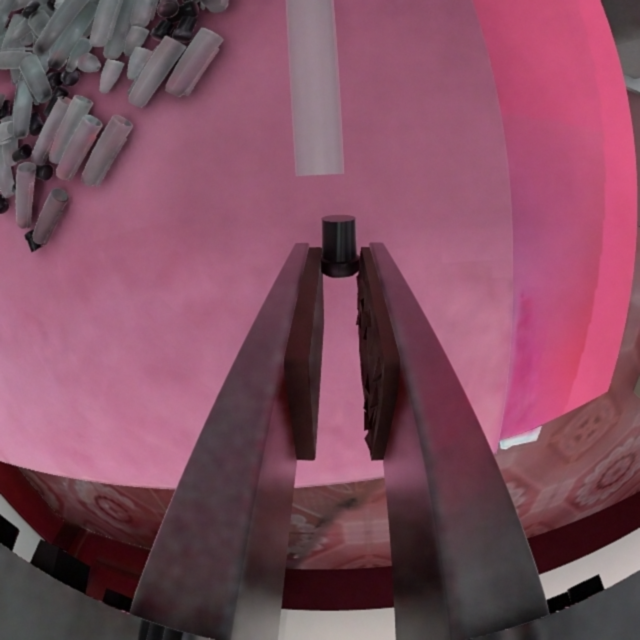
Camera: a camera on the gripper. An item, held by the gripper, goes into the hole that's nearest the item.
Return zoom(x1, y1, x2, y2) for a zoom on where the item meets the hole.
zoom(220, 150, 400, 330)
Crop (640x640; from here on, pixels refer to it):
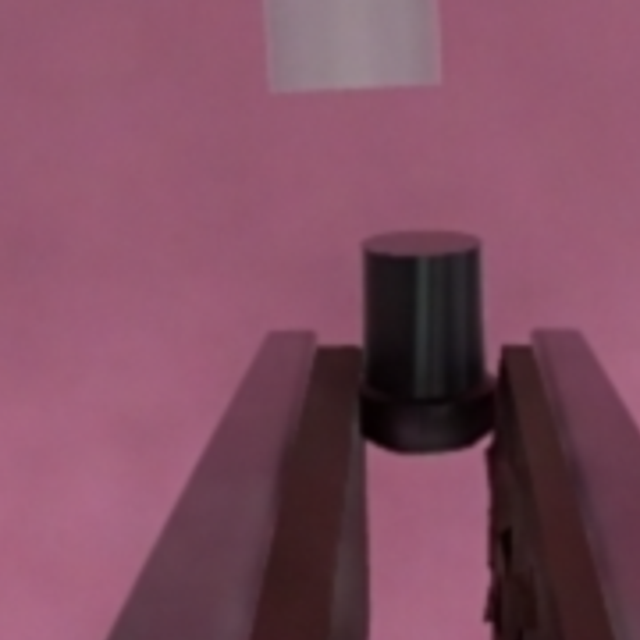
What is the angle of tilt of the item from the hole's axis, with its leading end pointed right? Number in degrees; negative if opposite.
0
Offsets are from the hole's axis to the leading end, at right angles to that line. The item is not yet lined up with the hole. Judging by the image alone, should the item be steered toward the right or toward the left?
Toward the left
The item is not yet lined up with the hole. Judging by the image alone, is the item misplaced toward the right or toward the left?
Toward the right
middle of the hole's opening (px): [354, 87]
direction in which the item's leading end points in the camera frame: [-0.05, -0.87, -0.50]
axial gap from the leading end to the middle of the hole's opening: 9.1 mm
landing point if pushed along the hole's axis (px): [414, 84]
